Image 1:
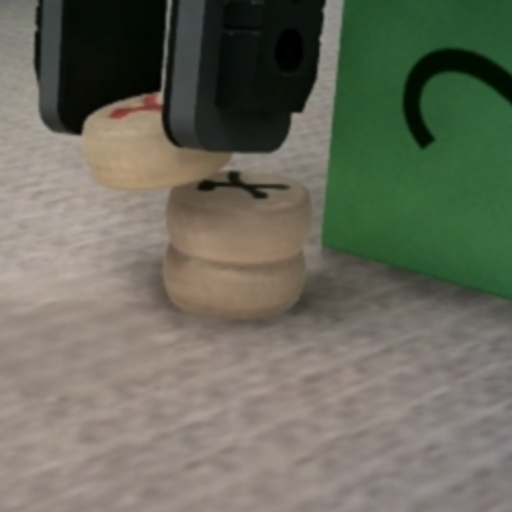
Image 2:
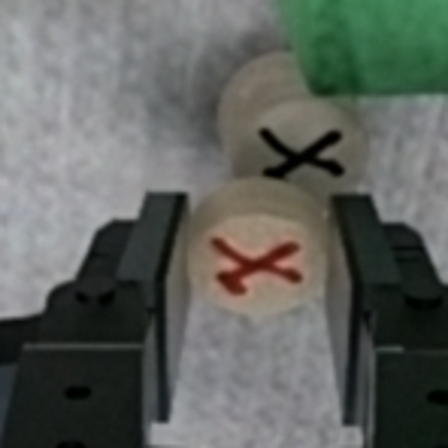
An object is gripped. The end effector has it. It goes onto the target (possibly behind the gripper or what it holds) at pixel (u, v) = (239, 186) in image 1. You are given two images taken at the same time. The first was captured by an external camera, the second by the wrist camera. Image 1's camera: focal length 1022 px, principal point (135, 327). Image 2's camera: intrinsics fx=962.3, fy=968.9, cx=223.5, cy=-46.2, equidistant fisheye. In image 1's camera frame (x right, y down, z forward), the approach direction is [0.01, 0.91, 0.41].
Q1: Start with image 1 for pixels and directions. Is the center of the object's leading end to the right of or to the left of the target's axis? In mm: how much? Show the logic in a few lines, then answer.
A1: Leading end at (163, 168), target at (239, 186)
Gap along the axis ≈ 3.7 mm
Pushed straight on, it lands at (163, 190)
Its miss has a component of 76.3 px to the left
Scale that way ≈ 5.99 px/mm
Offset = 76.3 / 5.99 = 12.7 mm
=> left, 12.7 mm

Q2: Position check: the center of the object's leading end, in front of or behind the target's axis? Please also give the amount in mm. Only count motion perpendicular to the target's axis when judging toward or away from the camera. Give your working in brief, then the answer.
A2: Image 1: leading end at (163, 168), target at (239, 186)
Image 2: leading end at (258, 228), target at (301, 162)
Let g be the gap along the axis, d the offset away from image 1's camera, and s the offset to the right in image 1
s ≈ -12.7 mm
In image 1 it looks 2.8 mm out along the axis: 0.96 g + 0.28 d + 0.01 s = 2.8
In image 2 it looks 9.3 mm out along the axis: 0.5 g - 0.75 d - 0.43 s = 9.3
Solving: g = 3.8 mm, d = -2.6 mm
=> in front, 2.6 mm

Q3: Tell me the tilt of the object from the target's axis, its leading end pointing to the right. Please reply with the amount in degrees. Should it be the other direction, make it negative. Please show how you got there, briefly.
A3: Leading end at (163, 168)
10 mm back along its center line: (153, 109)
If it were straight, that would be at (163, 107)
The difference has a component of 9.3 px to the left
At about 6.21 px/mm, that's 9.3 / 6.21 = 1.5 mm
Its rear end leans asin(1.5 / 10) = 9° that way, so its leading end points to the right
=> 9

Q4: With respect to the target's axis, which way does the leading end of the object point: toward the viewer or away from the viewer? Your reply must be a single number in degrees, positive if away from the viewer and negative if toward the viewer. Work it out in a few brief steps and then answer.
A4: If it were straight, the object would be seen about 75° from end-on
It's seen about 73° from end-on
Its rear end leans 75 - 73 = 2° toward the viewer, so its leading end points away from the viewer
=> 2
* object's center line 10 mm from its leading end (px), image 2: (257, 268)
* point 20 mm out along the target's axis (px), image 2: (316, 226)
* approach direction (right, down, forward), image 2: [-0.04, -0.29, 0.96]
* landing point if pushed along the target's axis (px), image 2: (256, 216)
